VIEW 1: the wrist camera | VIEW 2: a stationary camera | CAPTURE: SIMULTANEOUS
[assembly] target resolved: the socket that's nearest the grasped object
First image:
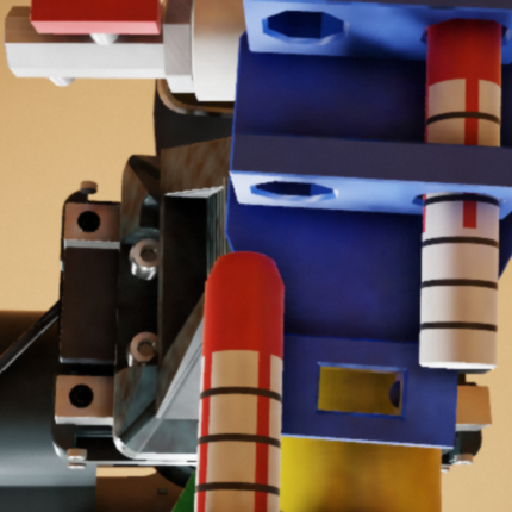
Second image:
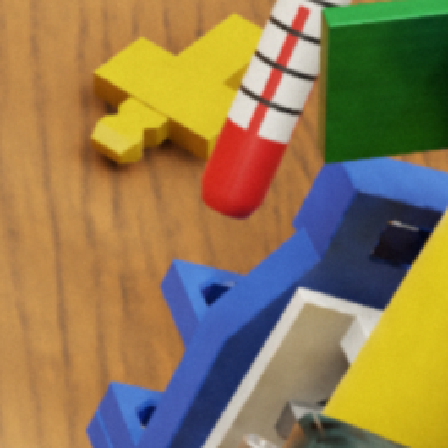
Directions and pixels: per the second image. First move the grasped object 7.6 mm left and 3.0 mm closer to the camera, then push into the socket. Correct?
Not yet. That move goes the wrong way. Tilt the grasped object's tail end 5 degrees right and 13 degrees closer to the camera, pivoting on its leading end. Move the grasped object 7.6 mm right and 3.0 mm closer to the camera. Then slide it straight in.

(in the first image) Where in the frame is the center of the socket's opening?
(294, 191)

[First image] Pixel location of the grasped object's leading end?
(245, 261)

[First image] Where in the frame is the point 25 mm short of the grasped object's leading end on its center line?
(238, 478)

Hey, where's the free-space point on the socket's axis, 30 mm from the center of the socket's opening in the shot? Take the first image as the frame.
(281, 437)

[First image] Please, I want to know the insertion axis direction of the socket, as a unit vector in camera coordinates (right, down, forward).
[0.06, -0.99, 0.11]

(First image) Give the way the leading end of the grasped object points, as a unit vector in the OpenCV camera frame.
[0.03, -0.94, 0.34]

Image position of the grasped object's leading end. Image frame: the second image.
(223, 209)

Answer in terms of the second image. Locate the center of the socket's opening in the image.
(237, 303)

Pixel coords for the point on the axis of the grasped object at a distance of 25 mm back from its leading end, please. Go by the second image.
(297, 39)

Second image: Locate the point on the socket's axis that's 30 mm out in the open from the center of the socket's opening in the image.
(336, 122)

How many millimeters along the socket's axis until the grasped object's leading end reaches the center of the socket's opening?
9.8 mm

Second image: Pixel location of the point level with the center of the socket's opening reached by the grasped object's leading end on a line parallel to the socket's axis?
(192, 267)

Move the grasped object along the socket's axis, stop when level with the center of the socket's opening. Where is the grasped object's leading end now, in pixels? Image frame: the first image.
(250, 177)
